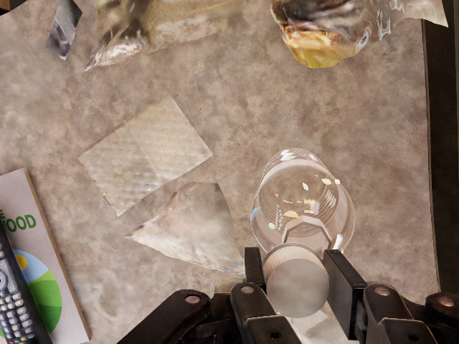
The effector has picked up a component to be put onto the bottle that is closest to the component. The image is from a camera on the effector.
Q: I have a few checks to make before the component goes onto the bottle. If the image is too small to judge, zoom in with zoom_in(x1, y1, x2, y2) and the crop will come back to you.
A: zoom_in(220, 184, 380, 344)
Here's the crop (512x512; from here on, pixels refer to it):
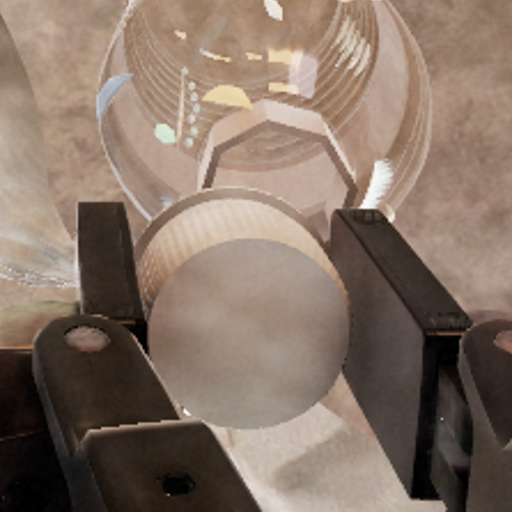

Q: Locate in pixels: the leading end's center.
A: [228, 286]

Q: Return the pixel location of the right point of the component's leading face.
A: [332, 273]

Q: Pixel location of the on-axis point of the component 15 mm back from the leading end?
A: [247, 333]

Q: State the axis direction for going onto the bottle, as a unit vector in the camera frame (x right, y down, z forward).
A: [0.15, -0.16, 0.98]

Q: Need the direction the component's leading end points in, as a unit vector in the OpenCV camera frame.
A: [0.00, -0.12, 0.99]

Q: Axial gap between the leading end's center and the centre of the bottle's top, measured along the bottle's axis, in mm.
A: 13.6 mm

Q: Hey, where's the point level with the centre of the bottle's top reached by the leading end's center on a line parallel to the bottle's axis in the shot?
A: [226, 248]

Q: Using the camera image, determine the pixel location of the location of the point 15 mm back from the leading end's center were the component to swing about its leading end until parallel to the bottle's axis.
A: [230, 337]

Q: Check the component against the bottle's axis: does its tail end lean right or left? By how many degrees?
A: right, 9 degrees

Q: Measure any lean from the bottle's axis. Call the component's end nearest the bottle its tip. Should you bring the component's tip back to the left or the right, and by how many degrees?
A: The right, 9°

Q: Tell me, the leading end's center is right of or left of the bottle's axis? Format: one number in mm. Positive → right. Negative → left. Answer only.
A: -8.7

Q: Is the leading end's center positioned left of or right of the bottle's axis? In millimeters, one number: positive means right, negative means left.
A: -8.7

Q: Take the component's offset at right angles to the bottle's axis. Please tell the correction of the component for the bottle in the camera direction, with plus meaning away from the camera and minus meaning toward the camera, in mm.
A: -8.1 mm

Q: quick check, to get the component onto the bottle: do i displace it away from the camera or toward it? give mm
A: toward the camera, 8.1 mm
